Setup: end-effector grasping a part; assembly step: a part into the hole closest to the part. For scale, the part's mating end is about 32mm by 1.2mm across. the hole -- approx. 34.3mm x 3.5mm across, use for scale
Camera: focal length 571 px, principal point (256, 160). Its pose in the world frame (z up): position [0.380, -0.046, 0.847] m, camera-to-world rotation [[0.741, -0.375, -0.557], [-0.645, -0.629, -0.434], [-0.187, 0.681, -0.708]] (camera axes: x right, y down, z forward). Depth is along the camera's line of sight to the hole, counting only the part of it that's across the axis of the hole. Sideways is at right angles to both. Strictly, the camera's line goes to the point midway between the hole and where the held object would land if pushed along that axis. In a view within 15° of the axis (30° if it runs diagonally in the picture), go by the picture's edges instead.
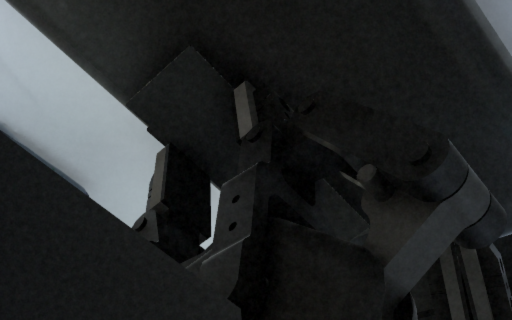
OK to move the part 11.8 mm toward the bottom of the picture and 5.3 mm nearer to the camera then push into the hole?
No. That move goes the wrong way. Roll the part 20° clockwise, as seen from its back end. Move the part 11.8 mm toward the top of the picture and 5.3 mm nearer to the camera. Then push it straight in.

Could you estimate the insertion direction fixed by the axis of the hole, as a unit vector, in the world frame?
[0.00, -1.00, 0.00]

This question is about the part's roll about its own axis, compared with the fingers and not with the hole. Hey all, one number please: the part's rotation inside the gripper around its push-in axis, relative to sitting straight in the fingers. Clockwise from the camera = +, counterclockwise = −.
-2°

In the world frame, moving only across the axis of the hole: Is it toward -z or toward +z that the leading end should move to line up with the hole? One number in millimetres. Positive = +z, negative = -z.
-2.8

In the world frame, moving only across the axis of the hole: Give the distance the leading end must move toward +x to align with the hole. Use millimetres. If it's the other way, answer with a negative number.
+12.6

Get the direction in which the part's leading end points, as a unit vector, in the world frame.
[0.00, -1.00, -0.01]
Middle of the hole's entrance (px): (440, 310)
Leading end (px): (340, 247)
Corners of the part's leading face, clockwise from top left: (310, 266), (369, 225), (370, 226), (311, 268)
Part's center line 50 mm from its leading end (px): (265, 176)
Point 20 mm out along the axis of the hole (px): (418, 287)
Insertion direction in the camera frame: [0.64, 0.63, 0.43]
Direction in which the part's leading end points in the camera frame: [0.65, 0.62, 0.44]
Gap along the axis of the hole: 62.8 mm
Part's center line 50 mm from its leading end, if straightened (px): (265, 175)
